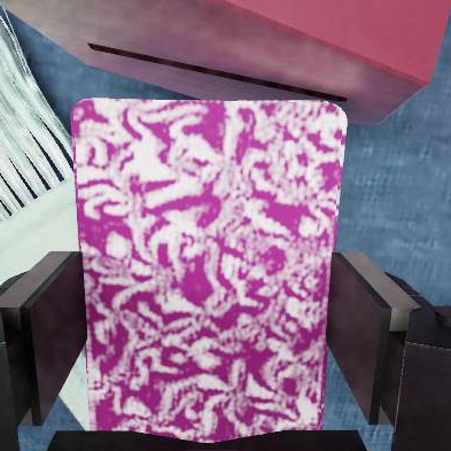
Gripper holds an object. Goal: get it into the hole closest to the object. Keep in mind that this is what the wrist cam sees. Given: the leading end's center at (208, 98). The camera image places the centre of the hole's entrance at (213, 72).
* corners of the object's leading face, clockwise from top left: (72, 97), (340, 99), (335, 100), (78, 98)
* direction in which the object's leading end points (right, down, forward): [0.01, -0.96, -0.27]
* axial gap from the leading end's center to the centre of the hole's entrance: 7.2 mm
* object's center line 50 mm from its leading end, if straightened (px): (159, 319)
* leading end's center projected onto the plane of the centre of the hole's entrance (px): (216, 64)

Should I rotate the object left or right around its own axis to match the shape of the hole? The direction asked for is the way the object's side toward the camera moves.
left

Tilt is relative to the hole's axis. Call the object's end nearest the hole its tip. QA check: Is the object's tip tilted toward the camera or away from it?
The tip is tilted 5.8° toward the camera.

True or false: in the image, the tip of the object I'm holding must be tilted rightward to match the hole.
True

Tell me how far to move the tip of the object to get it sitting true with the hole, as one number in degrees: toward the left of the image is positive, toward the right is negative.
-12.8°

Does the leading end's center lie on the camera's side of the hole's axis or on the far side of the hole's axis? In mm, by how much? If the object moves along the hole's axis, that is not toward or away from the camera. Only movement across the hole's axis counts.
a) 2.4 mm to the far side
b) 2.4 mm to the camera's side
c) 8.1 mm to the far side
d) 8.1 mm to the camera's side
d
